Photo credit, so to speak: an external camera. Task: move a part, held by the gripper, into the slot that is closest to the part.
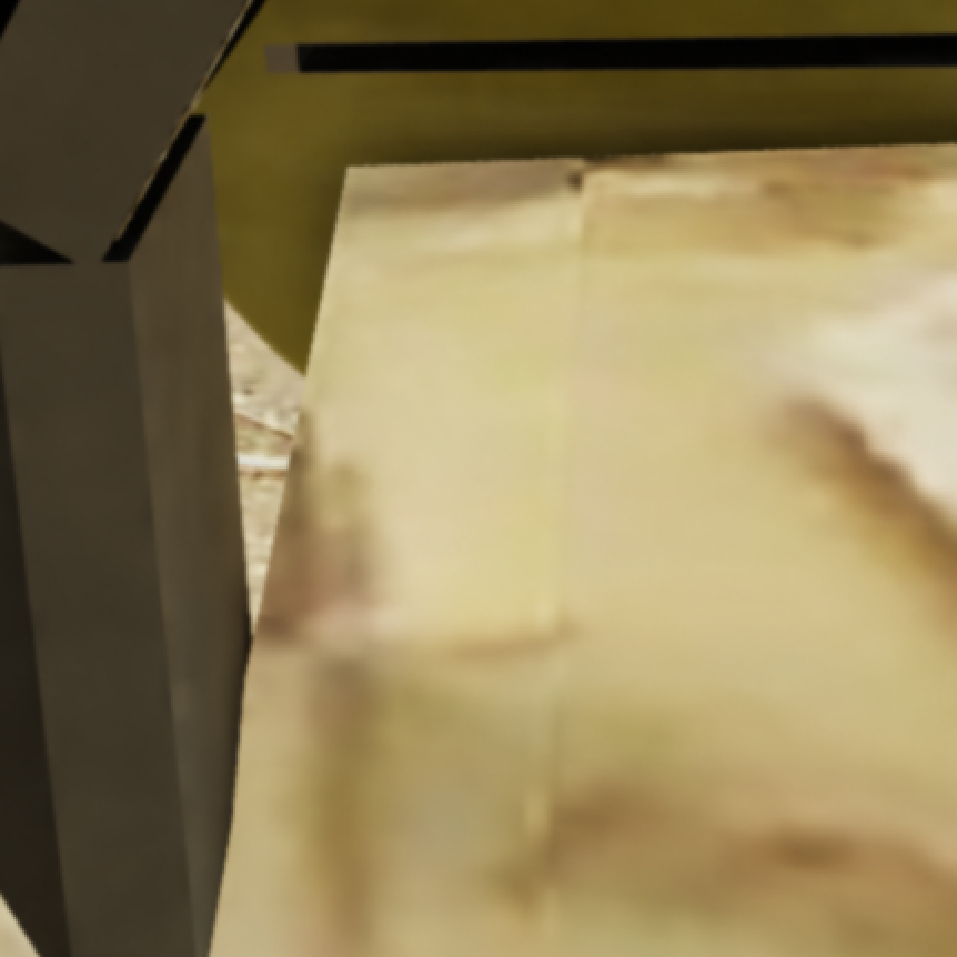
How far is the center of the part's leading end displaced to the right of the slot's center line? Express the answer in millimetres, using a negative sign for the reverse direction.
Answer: 4
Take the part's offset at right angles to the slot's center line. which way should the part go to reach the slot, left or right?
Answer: left
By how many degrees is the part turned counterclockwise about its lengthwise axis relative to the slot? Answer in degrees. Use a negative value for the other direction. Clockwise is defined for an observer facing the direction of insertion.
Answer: -2
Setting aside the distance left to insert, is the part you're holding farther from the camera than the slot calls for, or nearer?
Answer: Farther
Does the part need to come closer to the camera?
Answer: Yes.
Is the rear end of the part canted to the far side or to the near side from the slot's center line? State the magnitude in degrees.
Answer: 6° to the far side
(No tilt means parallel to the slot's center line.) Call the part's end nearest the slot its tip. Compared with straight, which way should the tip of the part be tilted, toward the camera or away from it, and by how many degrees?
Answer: Away from the camera, 6°
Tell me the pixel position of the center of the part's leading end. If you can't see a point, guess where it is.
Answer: [705, 161]
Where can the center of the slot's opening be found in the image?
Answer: [659, 53]
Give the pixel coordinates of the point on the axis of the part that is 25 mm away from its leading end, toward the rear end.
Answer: [761, 351]
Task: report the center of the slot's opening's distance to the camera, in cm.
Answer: 14.6 cm
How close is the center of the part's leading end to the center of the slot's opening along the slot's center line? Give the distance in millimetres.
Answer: 8 mm
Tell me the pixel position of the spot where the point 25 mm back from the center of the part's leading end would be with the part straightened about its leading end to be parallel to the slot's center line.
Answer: [702, 317]
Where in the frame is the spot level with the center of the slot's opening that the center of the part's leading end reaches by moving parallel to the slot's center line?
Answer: [706, 121]
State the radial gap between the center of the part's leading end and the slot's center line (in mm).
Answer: 8
